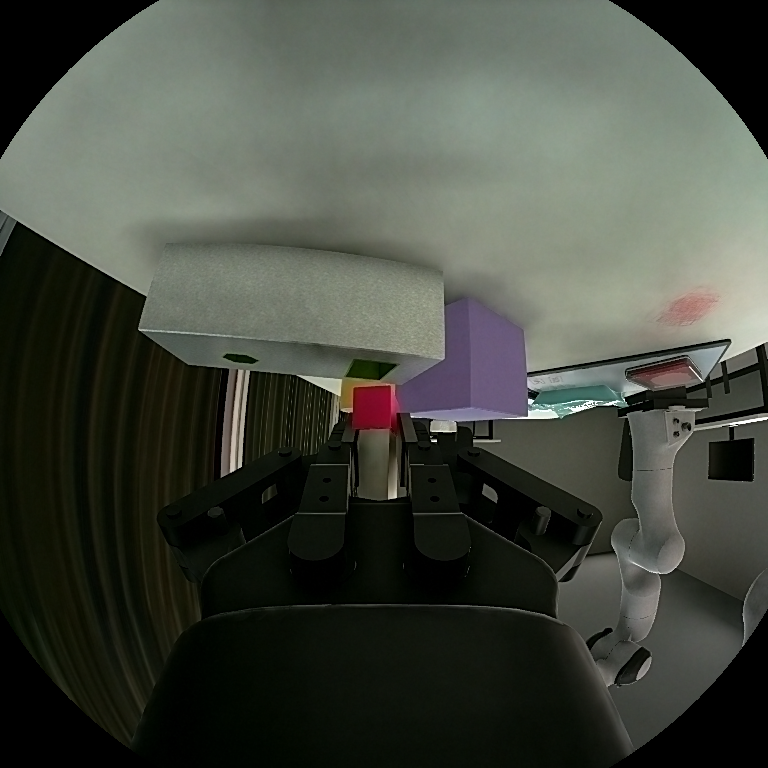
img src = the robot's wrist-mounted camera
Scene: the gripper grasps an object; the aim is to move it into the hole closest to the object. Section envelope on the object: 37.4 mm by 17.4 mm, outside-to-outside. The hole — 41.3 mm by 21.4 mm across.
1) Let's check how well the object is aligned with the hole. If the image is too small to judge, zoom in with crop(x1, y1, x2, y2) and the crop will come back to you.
crop(330, 300, 570, 540)
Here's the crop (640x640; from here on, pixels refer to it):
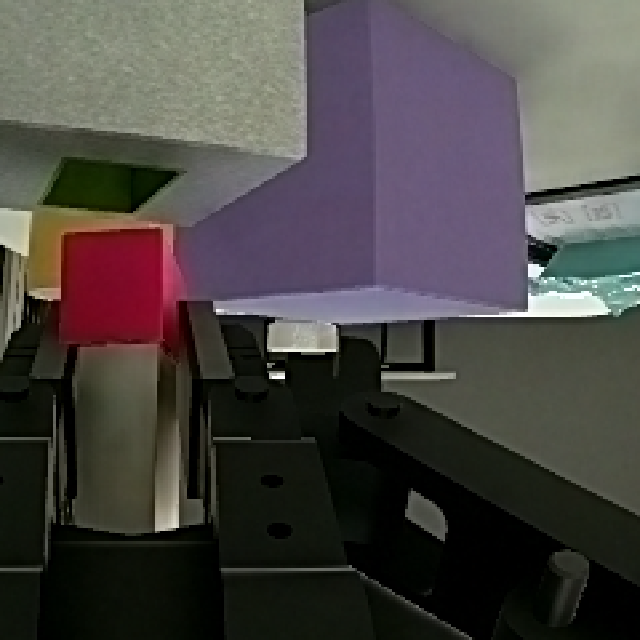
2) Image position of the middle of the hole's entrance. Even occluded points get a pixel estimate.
(103, 190)
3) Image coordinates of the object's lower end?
(129, 261)
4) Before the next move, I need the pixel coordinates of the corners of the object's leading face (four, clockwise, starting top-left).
(61, 232), (161, 226), (186, 284), (105, 288)
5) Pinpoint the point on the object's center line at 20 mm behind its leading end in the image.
(130, 364)
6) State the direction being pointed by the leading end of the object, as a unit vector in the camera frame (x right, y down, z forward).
[-0.01, -0.94, 0.33]
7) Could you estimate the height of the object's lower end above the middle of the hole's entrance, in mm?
16 mm
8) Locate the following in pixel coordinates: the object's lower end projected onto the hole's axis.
(99, 267)
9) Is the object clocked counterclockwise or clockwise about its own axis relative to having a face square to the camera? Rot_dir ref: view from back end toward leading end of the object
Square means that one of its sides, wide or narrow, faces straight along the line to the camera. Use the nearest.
Counterclockwise
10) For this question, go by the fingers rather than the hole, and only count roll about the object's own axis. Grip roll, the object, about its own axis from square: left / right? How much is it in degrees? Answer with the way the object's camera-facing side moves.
Left, 10°
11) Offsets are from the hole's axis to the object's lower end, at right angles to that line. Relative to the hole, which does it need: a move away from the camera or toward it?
away
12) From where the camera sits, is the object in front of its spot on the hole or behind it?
in front
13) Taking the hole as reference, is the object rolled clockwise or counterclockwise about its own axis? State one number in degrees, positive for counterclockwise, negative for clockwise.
23
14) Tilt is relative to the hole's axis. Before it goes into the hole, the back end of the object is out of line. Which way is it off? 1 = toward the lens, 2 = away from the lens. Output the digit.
1
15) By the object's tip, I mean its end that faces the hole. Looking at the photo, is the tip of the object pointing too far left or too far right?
It's pointing too far left.
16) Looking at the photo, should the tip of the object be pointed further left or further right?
It should be pointed further right.
